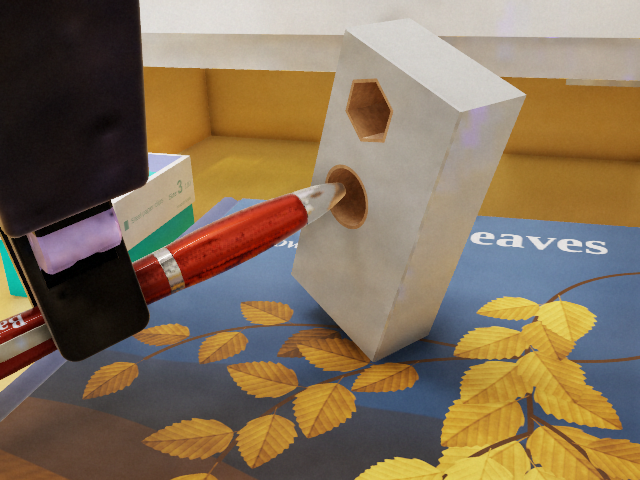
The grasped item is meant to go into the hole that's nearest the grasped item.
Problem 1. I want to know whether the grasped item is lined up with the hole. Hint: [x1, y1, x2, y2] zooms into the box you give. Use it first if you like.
[220, 120, 410, 310]
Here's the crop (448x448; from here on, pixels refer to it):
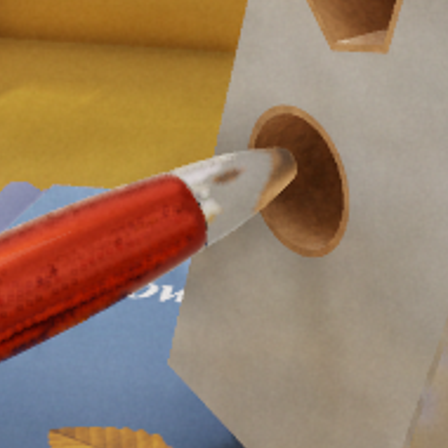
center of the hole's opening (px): (296, 181)
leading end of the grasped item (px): (289, 161)
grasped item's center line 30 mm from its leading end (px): (74, 263)
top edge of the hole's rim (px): (276, 114)
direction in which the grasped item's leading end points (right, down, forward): [0.83, -0.41, 0.38]
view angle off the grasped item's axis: 64.1°
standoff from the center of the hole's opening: 0.6 mm
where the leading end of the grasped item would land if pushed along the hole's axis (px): (293, 160)

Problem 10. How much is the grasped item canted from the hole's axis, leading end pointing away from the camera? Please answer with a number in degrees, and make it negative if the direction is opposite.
-10.9

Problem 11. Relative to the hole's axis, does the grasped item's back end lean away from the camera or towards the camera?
away

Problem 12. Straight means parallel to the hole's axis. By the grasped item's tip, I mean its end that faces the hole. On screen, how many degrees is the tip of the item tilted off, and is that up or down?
7.3°, up

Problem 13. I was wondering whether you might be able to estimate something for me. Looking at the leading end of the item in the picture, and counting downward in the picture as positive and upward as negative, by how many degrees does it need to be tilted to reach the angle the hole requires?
+7.3°
